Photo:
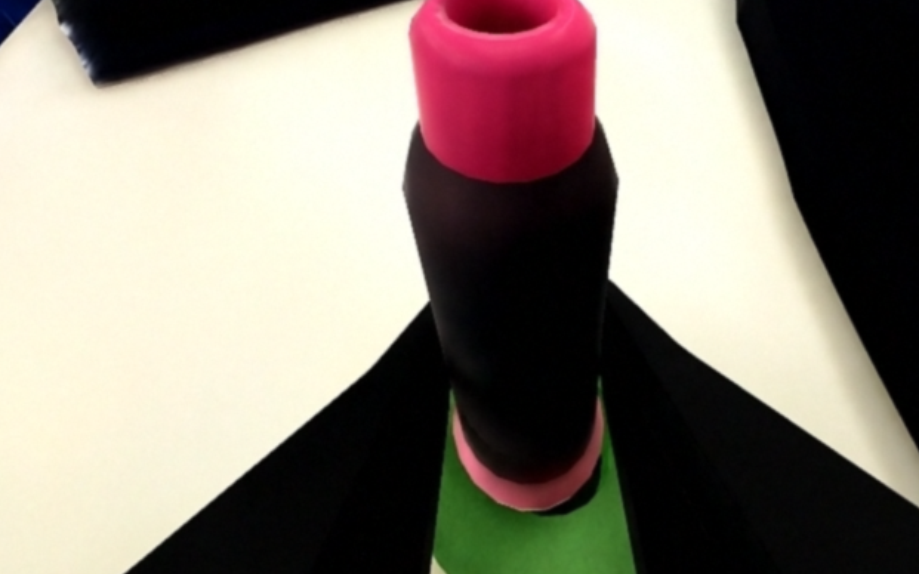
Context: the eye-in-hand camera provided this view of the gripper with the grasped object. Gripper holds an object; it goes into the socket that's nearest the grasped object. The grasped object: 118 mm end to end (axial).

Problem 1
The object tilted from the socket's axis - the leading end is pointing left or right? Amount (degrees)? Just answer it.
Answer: 0.2° right
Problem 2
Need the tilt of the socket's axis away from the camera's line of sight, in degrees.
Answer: 12.8
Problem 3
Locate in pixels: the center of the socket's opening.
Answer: (545, 427)
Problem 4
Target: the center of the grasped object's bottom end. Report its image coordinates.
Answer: (527, 419)
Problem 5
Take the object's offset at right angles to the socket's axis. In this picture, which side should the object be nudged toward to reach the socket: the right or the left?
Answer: It should be nudged toward the right.
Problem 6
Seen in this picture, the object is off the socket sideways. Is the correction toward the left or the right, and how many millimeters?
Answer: Toward the right, 5 mm
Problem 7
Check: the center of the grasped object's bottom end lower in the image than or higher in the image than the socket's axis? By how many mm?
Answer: 2 mm lower
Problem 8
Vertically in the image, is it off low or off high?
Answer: Low
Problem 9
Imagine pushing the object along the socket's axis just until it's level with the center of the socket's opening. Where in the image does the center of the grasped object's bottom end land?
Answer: (528, 434)
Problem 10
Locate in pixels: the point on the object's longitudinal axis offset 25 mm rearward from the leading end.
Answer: (527, 385)
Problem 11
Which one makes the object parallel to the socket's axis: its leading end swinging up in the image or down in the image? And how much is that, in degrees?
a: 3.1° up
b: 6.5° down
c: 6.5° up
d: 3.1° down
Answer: a
